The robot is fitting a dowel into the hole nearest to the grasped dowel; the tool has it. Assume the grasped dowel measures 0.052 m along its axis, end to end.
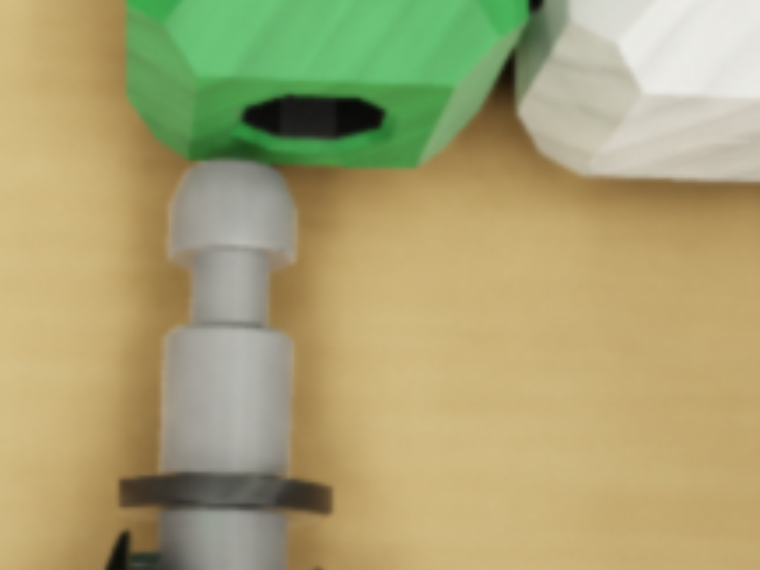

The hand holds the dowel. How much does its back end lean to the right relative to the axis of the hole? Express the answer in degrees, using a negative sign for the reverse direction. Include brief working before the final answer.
Leading end at (233, 172)
30 mm back along its center line: (221, 553)
If it were straight, that would be at (223, 553)
The difference has a component of 2.1 px to the left
At about 13.17 px/mm, that's 2.1 / 13.17 = 0.2 mm
Its back end leans asin(0.2 / 30) = 0° that way
Final answer: 0
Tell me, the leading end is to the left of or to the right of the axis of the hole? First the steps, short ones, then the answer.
Leading end at (233, 172), hole at (313, 122)
Gap along the axis ≈ 2.6 mm
Pushed straight in, it lands at (234, 140)
Its miss has a component of 78.5 px to the left
Scale that way ≈ 12.95 px/mm
Offset = 78.5 / 12.95 = 6.1 mm
Final answer: Left
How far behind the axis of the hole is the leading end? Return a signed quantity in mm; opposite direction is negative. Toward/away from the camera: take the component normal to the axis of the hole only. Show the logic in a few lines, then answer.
Leading end at (233, 172), hole at (313, 122)
Gap along the axis ≈ 2.6 mm
Pushed straight in, it lands at (234, 140)
Its miss has a component of 18.7 px away from the viewer
Scale that way ≈ 4.16 px/mm
Offset = 18.7 / 4.16 = 4.5 mm
Final answer: 4.5
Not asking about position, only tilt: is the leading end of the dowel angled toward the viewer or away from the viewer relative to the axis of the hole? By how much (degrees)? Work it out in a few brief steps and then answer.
If it were straight, the dowel would be seen about 73° from end-on
It's seen about 73° from end-on
Its back end leans 73 - 73 = 0°
Final answer: 0°
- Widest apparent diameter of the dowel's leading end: 111 px
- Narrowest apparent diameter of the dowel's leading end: 33 px
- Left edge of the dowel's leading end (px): (178, 170)
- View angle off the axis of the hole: 71°
